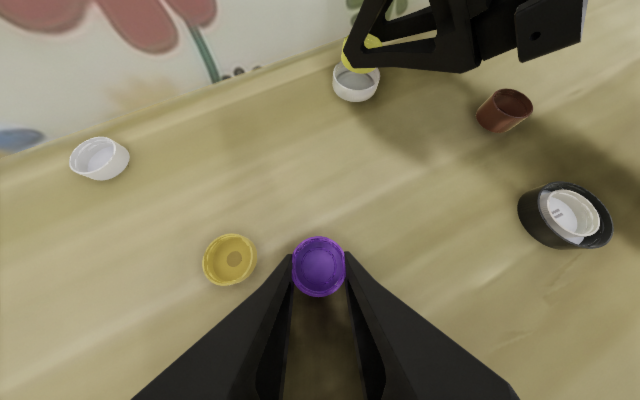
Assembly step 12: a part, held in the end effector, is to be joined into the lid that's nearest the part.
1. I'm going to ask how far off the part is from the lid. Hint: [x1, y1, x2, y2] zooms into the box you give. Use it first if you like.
[300, 0, 400, 100]
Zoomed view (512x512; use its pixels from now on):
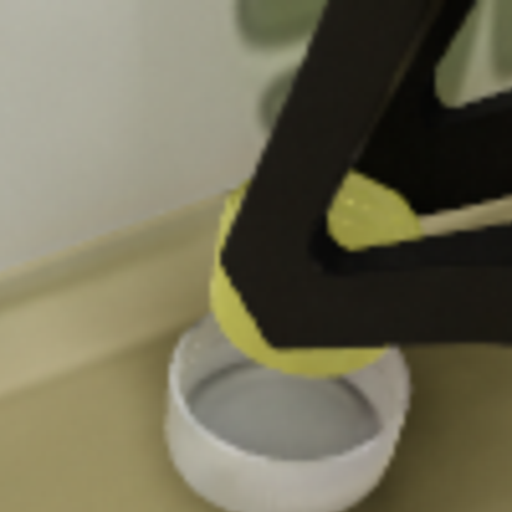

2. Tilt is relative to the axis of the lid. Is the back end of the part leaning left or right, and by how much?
Right, 3.5°

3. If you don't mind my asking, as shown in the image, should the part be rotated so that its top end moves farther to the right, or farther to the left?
Its top end should move 3.5° farther to the left.
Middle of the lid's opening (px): (290, 376)
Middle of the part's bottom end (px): (304, 308)
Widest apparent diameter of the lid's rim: 227 px
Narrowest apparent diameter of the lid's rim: 162 px
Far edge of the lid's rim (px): (305, 299)
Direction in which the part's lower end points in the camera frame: [-0.06, 0.30, 0.95]
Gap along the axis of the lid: 11.0 mm
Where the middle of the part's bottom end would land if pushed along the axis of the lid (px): (291, 377)
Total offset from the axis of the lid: 0.3 mm
